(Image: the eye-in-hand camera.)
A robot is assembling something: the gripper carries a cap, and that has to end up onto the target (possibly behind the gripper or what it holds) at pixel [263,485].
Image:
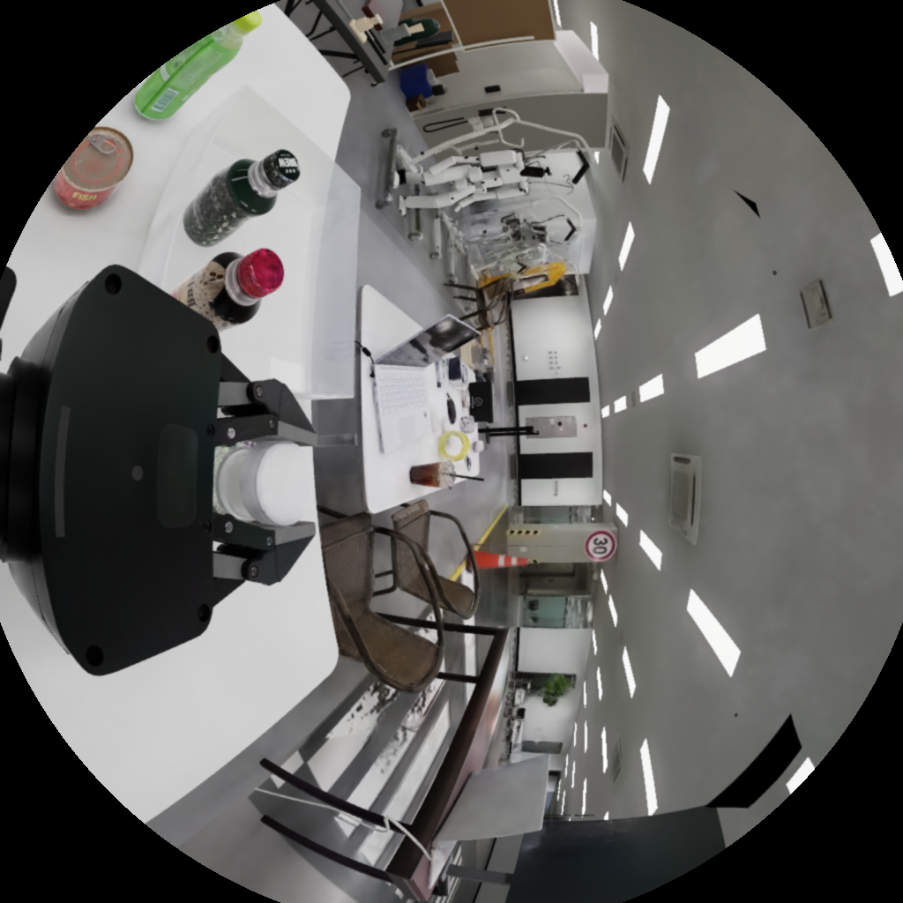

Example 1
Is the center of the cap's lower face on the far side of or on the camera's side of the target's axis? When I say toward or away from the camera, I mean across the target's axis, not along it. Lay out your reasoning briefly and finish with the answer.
Leading end at (270, 482), target at (263, 485)
Gap along the axis ≈ 18.2 mm
Pushed straight on, it lands at (248, 481)
Its miss has a component of 15.4 px towards the camera
Scale that way ≈ 1.43 px/mm
Offset = 15.4 / 1.43 = 10.8 mm
Answer: camera's side

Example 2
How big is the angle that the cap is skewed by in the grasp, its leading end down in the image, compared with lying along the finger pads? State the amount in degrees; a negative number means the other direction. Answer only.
0

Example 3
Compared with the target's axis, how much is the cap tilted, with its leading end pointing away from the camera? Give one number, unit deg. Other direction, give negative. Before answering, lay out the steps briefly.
Leading end at (270, 482)
10 mm back along its center line: (285, 483)
If it were straight, that would be at (285, 483)
The difference has a component of 0.2 px away from the camera
At about 1.53 px/mm, that's 0.2 / 1.53 = 0.1 mm
Its back end leans asin(0.1 / 10) = 1° that way, so its leading end points towards the camera
Answer: -1

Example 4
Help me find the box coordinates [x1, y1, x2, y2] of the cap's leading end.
[239, 440, 298, 524]

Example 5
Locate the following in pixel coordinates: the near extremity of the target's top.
(237, 484)

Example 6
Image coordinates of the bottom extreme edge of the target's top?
(263, 519)

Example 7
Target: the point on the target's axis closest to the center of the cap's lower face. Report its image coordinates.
(286, 486)
